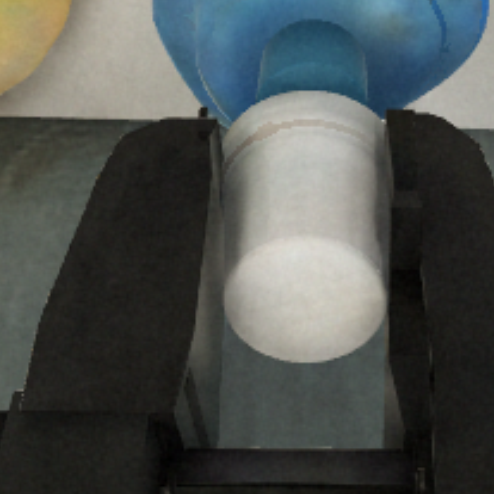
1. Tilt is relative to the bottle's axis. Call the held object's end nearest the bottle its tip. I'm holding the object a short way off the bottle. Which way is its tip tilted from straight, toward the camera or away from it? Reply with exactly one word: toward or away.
toward

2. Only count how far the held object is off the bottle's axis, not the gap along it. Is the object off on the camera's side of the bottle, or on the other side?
the other side

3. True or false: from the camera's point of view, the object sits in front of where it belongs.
False
